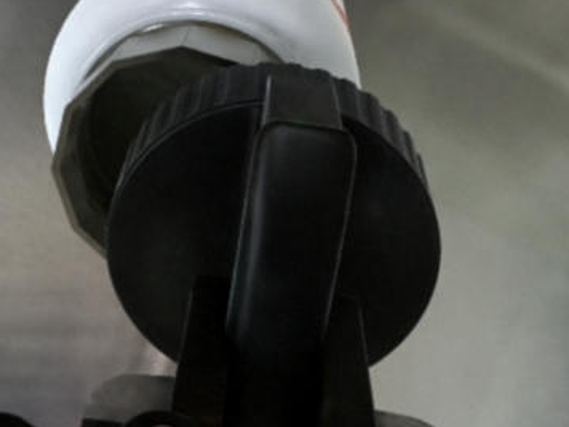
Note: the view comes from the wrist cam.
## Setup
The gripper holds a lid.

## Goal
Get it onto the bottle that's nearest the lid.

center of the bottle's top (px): (182, 175)
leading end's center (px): (272, 209)
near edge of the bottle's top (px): (201, 48)
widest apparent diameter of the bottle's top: 261 px
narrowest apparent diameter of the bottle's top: 237 px
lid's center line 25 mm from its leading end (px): (271, 266)
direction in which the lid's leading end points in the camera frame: [0.06, -0.43, 0.90]
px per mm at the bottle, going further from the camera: 3.9
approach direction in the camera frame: [0.07, -0.41, 0.91]
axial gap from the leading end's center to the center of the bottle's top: 11.4 mm
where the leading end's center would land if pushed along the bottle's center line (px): (274, 188)
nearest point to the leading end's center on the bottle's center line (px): (176, 195)
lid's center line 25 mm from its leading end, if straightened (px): (269, 264)

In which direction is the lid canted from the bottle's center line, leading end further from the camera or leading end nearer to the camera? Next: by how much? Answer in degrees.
1 degree nearer

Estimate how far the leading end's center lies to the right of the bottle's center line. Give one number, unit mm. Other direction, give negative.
21.9

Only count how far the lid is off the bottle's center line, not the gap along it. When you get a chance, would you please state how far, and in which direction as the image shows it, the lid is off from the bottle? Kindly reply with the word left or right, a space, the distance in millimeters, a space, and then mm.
right 21.9 mm

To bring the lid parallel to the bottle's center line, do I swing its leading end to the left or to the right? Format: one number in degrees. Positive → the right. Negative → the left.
1
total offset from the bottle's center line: 21.9 mm
